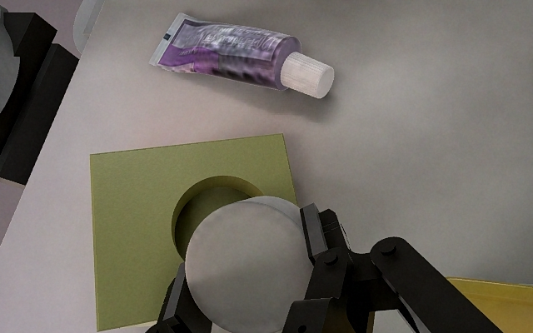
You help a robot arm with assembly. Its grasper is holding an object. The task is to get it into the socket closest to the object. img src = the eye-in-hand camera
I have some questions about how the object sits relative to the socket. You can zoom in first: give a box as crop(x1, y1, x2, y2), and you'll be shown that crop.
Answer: crop(140, 43, 430, 333)
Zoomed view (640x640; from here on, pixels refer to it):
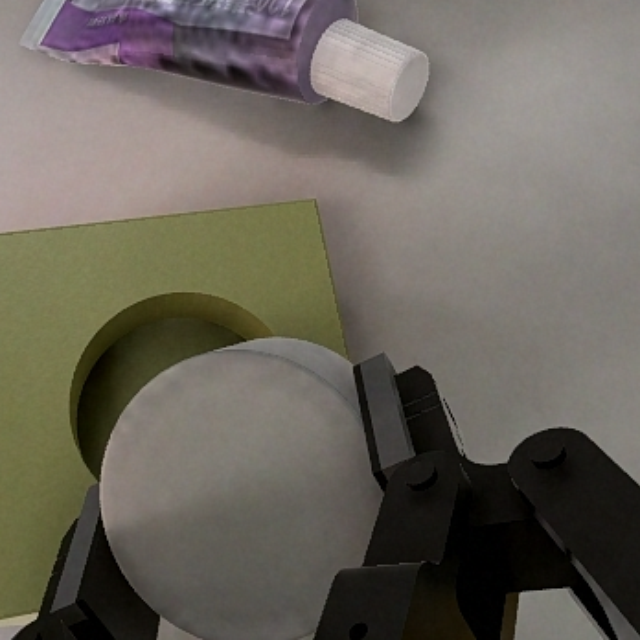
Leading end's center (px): (280, 458)
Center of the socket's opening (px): (186, 400)
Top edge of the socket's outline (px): (190, 292)
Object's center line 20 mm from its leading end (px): (259, 478)
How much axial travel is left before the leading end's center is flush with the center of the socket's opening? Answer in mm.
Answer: Hard to tell when looking along the axis: about 0 to 19 mm. A look from the side would settle it.
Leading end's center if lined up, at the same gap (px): (188, 388)
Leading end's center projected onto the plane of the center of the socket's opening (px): (272, 465)
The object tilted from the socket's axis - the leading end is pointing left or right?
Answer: Right
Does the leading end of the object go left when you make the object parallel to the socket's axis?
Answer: Yes
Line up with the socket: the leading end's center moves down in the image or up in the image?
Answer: Up
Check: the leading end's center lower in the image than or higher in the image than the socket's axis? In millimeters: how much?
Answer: 15 mm lower
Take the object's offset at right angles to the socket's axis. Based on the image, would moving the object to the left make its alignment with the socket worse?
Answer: No
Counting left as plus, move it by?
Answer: 21 mm
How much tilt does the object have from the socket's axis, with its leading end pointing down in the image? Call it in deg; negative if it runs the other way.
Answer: -18.9
